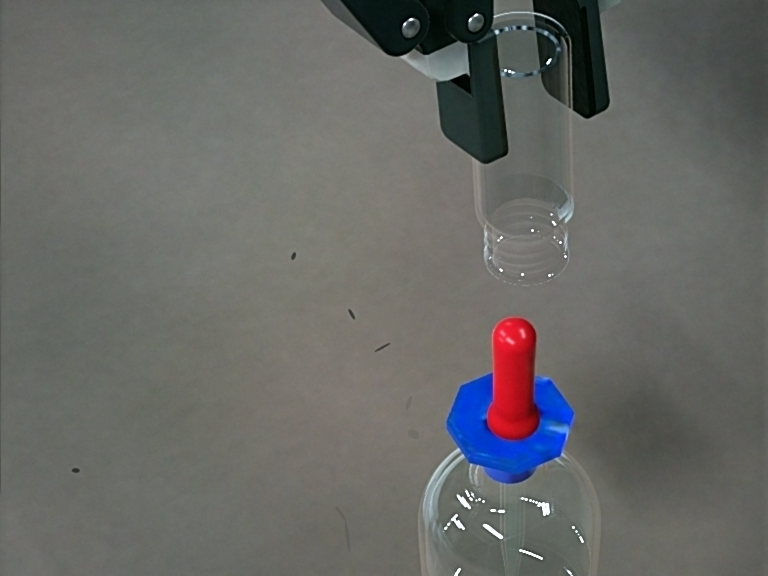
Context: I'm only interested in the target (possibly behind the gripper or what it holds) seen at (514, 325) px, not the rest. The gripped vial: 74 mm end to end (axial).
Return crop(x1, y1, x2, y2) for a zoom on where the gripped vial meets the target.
crop(350, 170, 590, 410)
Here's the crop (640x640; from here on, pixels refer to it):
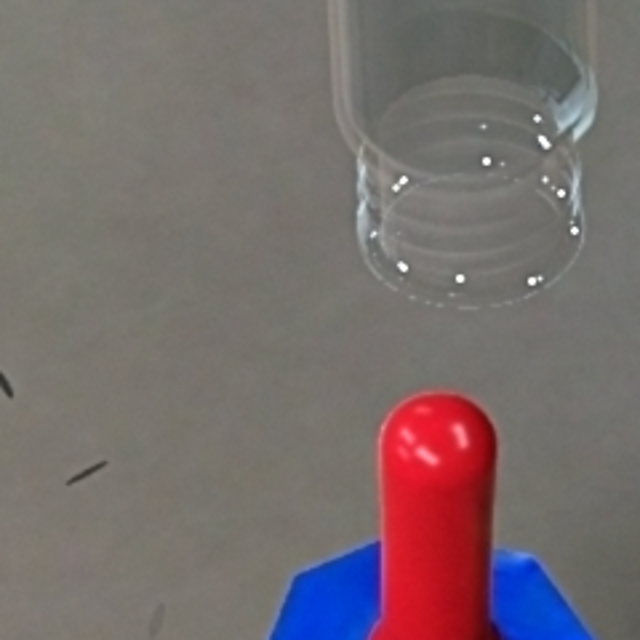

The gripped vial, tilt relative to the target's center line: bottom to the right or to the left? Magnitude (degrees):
right, 2°

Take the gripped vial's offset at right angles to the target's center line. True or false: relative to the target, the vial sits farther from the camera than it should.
False

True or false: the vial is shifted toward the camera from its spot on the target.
True

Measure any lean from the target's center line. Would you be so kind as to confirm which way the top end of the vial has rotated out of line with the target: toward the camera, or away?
Away

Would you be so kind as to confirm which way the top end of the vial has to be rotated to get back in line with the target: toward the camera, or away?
Toward

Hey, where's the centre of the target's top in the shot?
(438, 415)

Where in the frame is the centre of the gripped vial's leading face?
(471, 237)

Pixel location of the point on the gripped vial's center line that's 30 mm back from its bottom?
(462, 10)

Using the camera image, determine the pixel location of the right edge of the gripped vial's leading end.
(585, 234)

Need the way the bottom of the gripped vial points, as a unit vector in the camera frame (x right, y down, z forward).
[0.07, 0.74, 0.67]

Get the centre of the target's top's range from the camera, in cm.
70.6 cm

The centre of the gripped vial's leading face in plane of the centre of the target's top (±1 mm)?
no

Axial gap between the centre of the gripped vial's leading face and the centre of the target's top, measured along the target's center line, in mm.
34 mm

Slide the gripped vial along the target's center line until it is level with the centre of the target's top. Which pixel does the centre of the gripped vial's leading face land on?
(467, 454)

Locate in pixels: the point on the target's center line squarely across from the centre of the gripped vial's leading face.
(441, 198)

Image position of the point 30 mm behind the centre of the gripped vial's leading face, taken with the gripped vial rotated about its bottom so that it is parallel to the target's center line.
(474, 33)

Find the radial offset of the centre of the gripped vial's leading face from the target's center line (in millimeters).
6 mm

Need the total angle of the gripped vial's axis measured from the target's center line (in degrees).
7°
